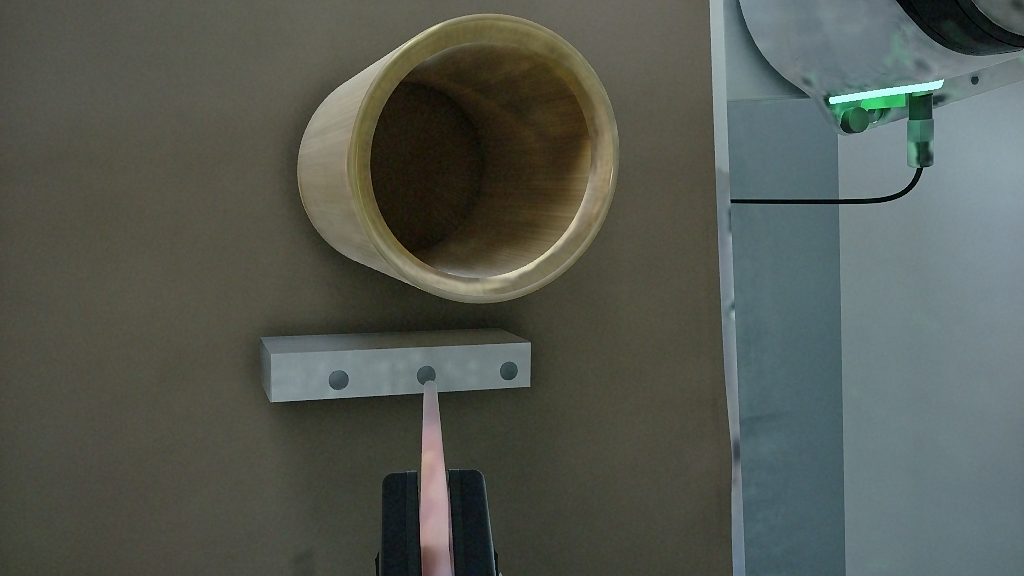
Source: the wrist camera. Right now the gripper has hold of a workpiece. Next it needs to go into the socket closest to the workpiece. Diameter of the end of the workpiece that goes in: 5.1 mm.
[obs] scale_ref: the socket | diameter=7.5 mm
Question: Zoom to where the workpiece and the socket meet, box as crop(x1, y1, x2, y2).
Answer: crop(390, 330, 490, 430)
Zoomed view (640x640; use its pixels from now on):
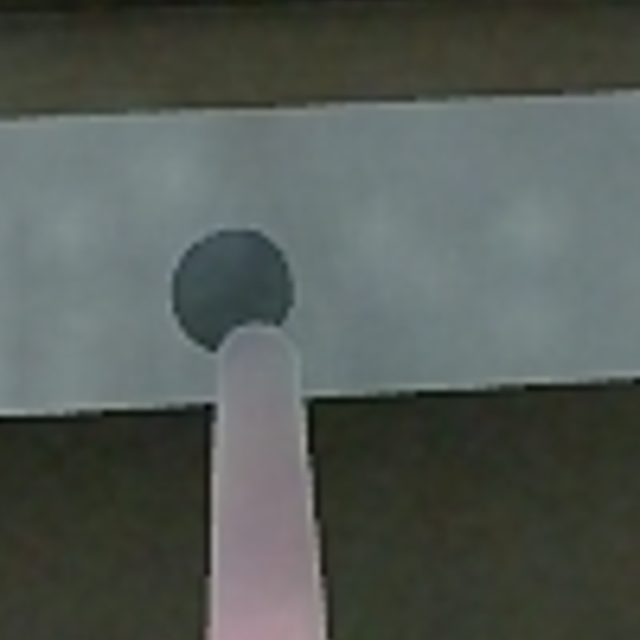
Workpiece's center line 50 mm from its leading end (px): (264,533)
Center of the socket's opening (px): (232,290)
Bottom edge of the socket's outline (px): (232,353)
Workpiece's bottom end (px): (257,357)
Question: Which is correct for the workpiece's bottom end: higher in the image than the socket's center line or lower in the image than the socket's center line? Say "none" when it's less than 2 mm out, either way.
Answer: Lower
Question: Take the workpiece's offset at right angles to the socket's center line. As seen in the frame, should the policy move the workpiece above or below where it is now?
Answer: Above
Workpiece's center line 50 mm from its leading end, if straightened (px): (498,541)
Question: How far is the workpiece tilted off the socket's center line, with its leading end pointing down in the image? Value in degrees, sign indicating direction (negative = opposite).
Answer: 1
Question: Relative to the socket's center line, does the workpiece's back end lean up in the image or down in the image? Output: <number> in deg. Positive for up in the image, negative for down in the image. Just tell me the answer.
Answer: 1
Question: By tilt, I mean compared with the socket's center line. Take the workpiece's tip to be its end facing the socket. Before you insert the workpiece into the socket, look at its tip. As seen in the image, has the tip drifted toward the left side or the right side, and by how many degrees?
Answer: The right side, 14 degrees
